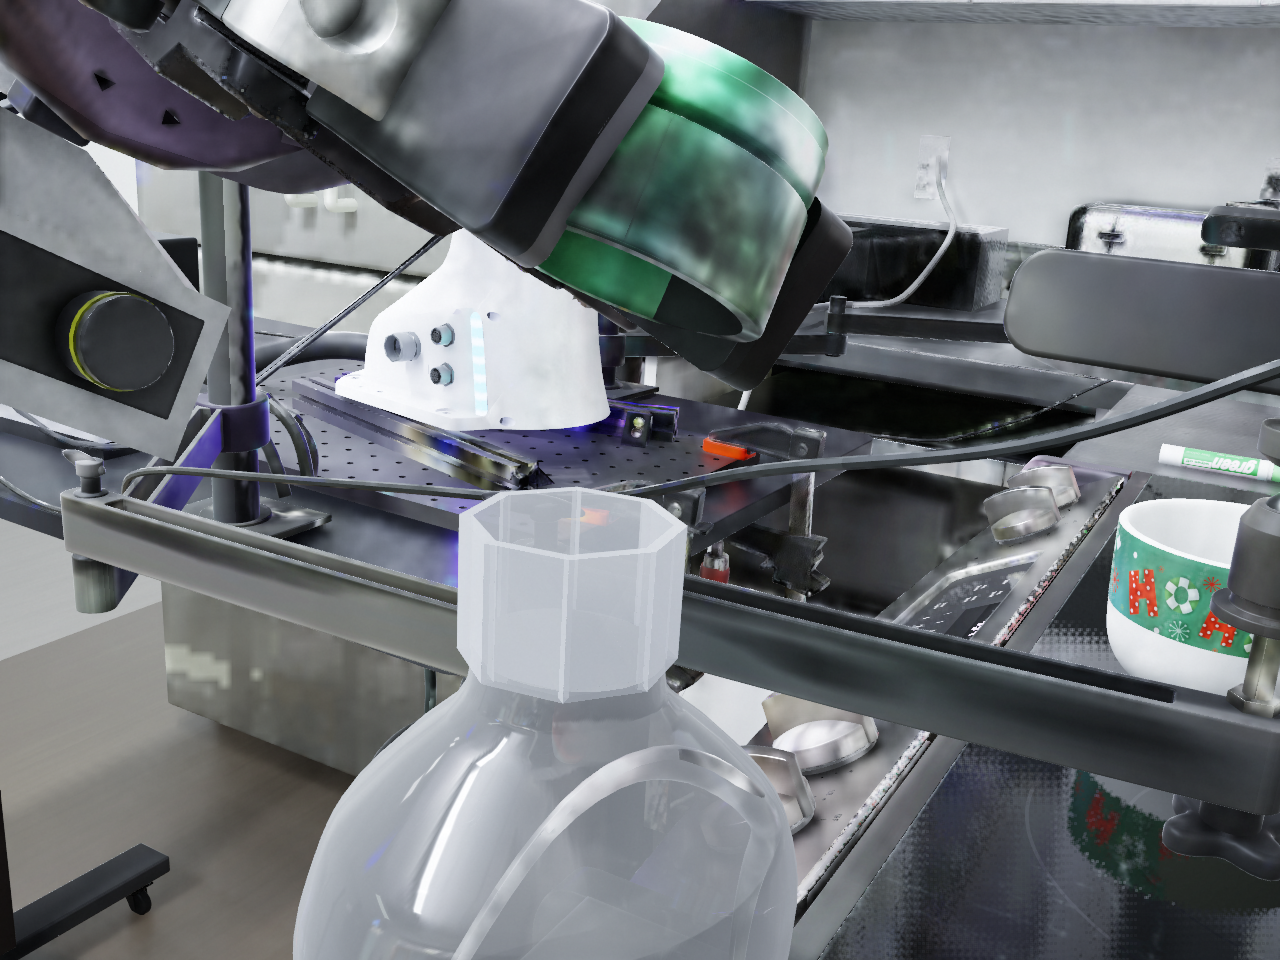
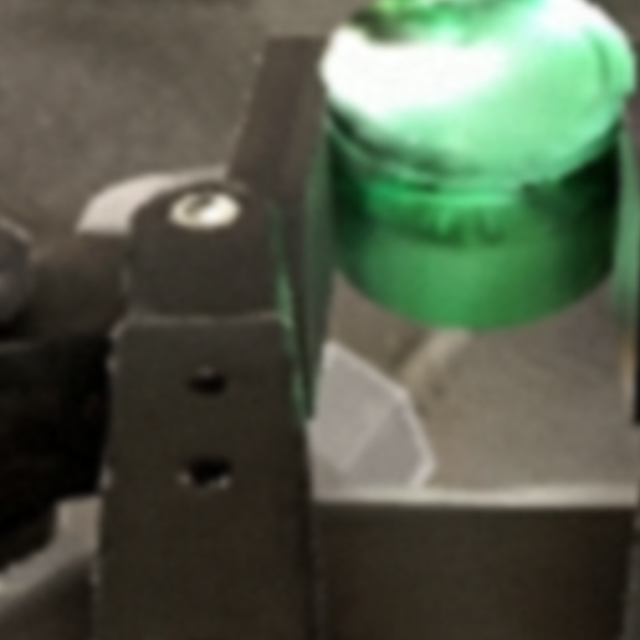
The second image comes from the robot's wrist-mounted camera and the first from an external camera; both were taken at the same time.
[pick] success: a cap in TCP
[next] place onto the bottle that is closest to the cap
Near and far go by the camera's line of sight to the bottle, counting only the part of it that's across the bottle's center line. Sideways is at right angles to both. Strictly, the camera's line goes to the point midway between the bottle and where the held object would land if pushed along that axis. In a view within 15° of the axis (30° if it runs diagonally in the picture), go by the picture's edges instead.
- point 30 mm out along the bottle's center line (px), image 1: (584, 247)
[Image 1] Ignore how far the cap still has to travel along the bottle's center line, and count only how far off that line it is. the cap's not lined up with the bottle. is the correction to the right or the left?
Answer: to the left
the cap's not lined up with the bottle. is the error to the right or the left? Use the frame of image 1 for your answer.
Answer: to the right
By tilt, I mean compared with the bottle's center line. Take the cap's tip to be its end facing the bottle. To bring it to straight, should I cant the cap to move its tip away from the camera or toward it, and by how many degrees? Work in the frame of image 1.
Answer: Tip away from the camera, 19°
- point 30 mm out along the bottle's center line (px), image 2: (457, 255)
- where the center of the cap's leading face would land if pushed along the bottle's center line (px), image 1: (604, 545)
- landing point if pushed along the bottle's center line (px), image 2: (358, 380)
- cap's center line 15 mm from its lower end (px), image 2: (475, 105)
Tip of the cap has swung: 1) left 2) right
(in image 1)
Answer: 1
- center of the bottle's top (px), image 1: (573, 519)
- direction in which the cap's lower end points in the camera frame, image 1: [-0.38, 0.93, -0.05]
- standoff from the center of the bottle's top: 27.8 mm
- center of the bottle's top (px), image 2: (328, 430)
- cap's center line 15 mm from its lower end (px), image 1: (673, 142)
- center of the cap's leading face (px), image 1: (617, 280)
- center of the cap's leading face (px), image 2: (475, 220)
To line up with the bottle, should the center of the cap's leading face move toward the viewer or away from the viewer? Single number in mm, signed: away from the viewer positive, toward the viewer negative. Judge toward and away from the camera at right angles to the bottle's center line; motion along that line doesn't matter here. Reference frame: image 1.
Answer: 8.0
